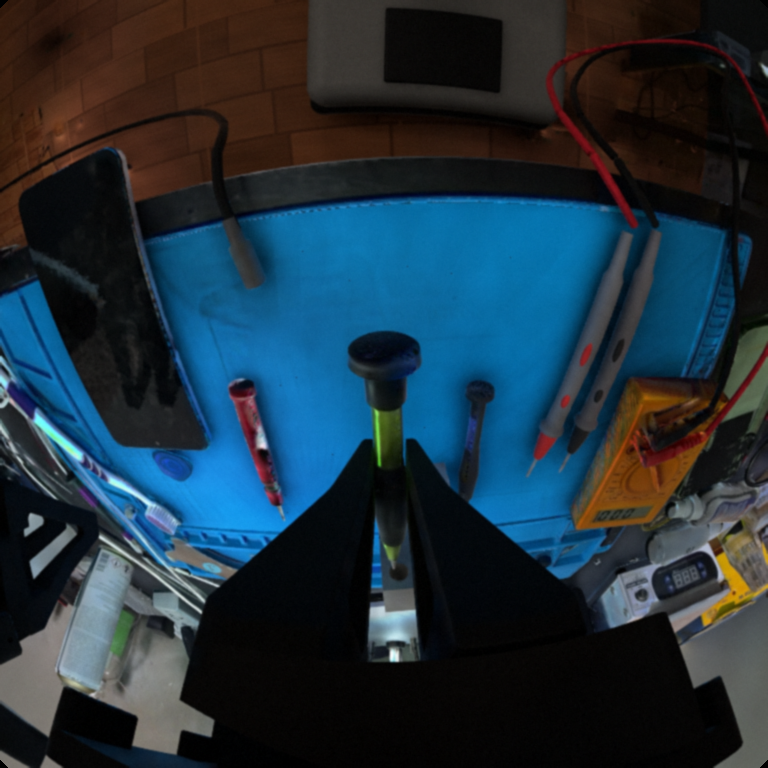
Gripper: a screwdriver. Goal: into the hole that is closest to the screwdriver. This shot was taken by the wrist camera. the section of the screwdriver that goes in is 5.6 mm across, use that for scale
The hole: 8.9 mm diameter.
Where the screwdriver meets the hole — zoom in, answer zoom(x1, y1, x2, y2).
zoom(350, 520, 450, 620)
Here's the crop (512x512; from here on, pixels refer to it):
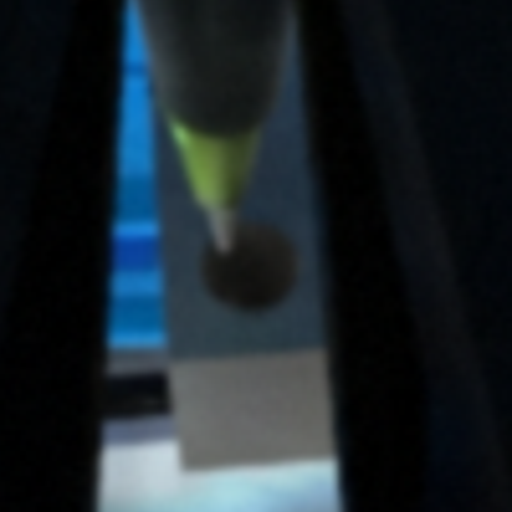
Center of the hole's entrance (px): [249, 265]
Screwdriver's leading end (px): [225, 247]
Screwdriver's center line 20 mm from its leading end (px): [219, 135]
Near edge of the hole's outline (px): [252, 310]
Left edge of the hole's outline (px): [198, 268]
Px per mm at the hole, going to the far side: 9.9
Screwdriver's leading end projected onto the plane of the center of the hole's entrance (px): [226, 262]

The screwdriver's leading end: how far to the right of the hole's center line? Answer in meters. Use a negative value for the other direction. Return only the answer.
-0.002

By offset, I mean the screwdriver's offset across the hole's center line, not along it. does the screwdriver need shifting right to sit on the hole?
yes
